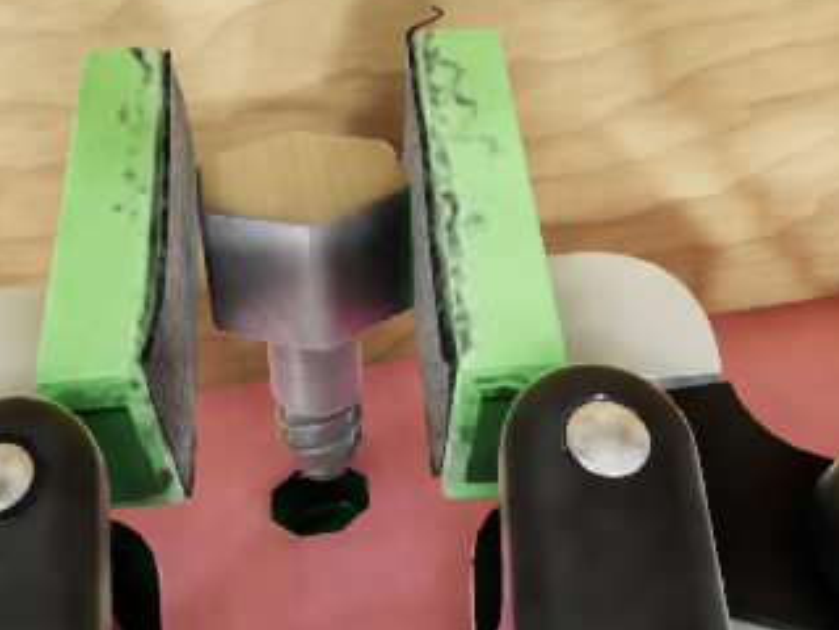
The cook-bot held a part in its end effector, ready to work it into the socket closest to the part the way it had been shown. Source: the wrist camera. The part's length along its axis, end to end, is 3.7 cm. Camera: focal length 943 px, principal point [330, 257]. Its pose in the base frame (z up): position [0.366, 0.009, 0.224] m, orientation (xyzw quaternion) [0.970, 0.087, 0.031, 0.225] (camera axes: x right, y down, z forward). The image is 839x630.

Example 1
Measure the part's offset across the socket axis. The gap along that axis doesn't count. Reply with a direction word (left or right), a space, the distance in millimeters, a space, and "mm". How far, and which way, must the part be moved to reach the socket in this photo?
left 1.2 mm

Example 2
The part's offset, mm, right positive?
1.2 mm

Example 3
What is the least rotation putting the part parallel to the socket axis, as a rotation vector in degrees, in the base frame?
[-1, 0, 6]

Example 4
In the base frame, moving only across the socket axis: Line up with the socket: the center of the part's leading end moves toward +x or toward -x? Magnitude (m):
-x, 0.0009 m

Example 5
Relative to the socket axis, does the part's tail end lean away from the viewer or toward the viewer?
toward

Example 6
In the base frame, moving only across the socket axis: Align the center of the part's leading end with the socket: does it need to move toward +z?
yes

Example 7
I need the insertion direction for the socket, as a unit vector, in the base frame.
[0.34, -0.94, -0.03]

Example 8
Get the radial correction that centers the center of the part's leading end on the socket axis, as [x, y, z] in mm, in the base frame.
[-0.9, -0.4, 1.5]

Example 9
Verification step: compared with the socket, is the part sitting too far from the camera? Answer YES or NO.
YES

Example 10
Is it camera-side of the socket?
No.
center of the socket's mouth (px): [318, 493]
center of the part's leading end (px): [323, 466]
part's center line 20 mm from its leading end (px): [312, 319]
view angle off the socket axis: 49 degrees
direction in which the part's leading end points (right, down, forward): [0.06, 0.87, 0.48]
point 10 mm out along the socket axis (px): [302, 424]
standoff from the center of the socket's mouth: 0.0024 m
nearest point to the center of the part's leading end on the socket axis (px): [314, 477]
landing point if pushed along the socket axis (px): [326, 482]
